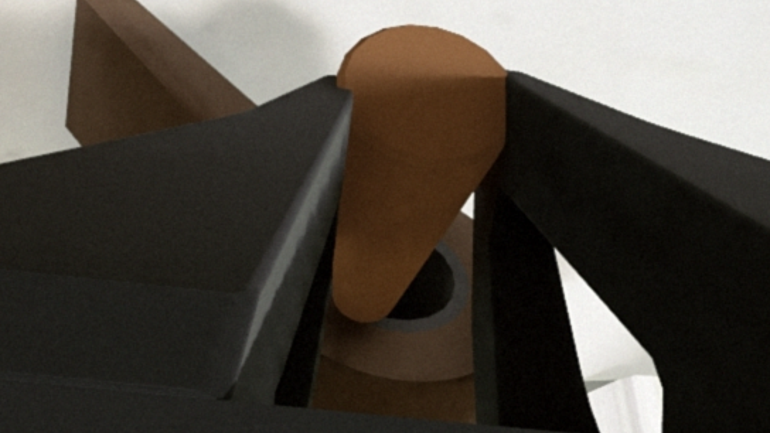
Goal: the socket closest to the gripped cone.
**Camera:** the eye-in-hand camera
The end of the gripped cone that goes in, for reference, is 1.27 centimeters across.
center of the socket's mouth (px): (391, 270)
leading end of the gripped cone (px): (362, 299)
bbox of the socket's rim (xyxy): [327, 225, 454, 319]
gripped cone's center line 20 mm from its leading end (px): (391, 208)
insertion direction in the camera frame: [-0.27, 0.75, 0.60]
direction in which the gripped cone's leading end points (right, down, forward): [-0.21, 0.57, 0.80]
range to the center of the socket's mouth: 13.9 cm
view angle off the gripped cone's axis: 30°
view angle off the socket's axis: 48°
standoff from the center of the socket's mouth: 0.13 cm
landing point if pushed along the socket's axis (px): (360, 306)
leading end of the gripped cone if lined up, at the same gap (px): (394, 263)
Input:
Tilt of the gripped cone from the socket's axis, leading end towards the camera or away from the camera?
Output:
away
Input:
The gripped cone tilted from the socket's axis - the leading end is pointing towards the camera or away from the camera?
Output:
away
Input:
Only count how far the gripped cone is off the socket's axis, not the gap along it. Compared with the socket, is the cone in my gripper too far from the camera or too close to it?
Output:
It's too close to the camera.
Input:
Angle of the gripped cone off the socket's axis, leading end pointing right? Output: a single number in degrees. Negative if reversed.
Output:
0
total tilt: 16°
